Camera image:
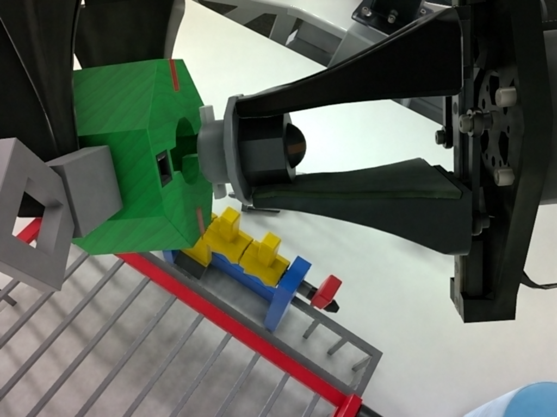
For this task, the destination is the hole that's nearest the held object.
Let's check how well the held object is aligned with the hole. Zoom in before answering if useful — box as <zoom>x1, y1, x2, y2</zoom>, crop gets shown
<zoom>130, 50, 350, 270</zoom>
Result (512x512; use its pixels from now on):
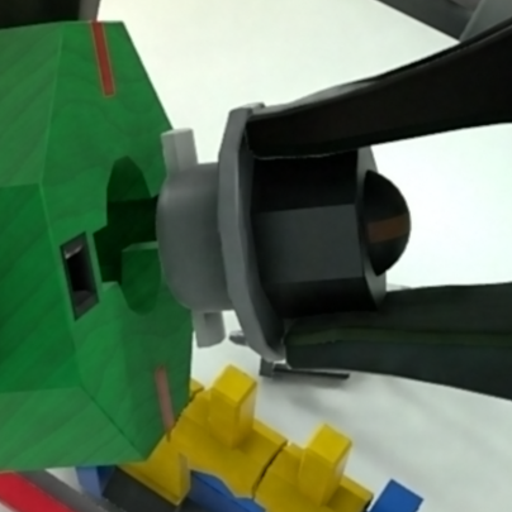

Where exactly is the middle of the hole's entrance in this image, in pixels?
(134, 236)

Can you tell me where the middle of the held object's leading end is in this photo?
(179, 240)

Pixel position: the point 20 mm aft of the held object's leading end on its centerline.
(298, 230)

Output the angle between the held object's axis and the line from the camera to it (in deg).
71

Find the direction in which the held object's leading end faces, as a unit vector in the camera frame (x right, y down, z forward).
[-0.98, 0.06, 0.19]

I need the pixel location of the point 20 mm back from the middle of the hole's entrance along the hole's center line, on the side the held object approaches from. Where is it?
(257, 224)

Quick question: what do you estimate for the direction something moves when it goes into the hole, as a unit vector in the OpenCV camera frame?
[-0.99, 0.08, 0.13]

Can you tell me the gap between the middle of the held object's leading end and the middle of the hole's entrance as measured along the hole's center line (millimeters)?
5.8

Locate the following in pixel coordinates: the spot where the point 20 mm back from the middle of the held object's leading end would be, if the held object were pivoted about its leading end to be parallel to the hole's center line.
(300, 228)

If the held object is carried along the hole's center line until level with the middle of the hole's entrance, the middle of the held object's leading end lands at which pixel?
(145, 244)

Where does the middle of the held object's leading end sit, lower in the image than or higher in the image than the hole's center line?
Lower

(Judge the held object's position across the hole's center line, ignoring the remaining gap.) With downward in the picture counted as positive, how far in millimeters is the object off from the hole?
+1.4 mm

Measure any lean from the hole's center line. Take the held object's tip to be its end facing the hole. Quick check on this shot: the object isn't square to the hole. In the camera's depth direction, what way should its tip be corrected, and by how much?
Toward the camera, 4°

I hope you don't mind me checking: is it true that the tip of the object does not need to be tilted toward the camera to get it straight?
No

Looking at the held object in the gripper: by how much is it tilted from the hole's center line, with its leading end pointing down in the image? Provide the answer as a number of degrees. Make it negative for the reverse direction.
0

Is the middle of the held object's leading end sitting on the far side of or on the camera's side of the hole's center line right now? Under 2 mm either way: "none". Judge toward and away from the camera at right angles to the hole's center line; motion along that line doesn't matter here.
Far side

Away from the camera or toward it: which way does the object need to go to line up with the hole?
toward
